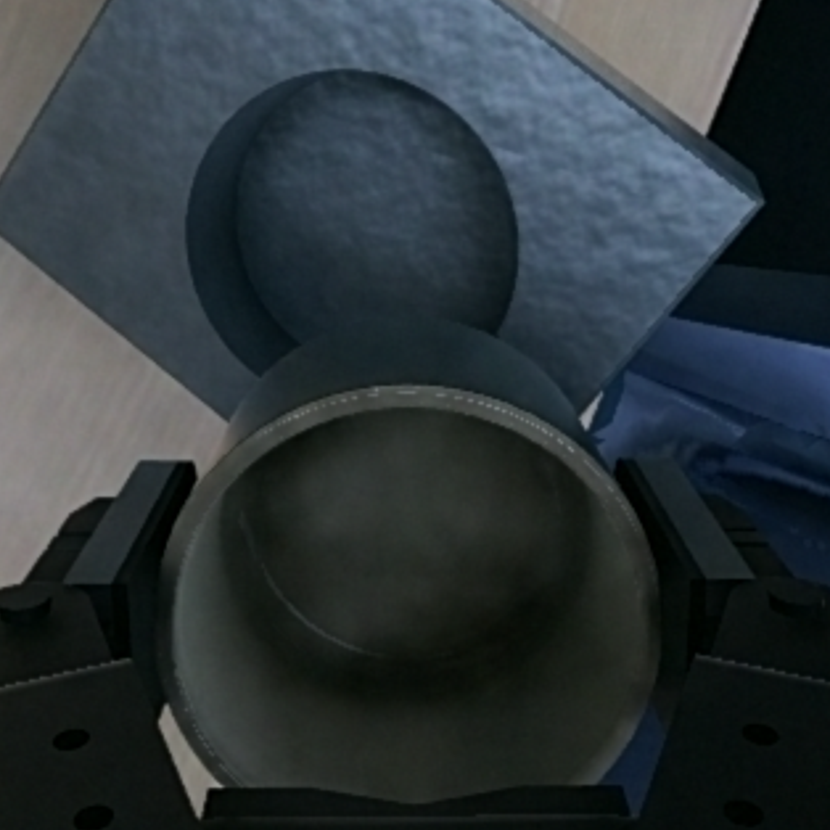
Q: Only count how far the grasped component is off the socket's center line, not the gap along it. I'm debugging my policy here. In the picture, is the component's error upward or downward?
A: Downward
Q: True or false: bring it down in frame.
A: False
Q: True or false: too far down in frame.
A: True
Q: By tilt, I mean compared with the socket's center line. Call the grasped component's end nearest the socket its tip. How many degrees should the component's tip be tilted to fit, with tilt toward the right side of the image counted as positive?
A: 14°
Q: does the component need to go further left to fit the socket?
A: yes
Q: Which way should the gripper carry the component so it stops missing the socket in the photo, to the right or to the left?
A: It should carry it to the left.
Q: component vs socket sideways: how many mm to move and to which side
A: 18.1 mm, left
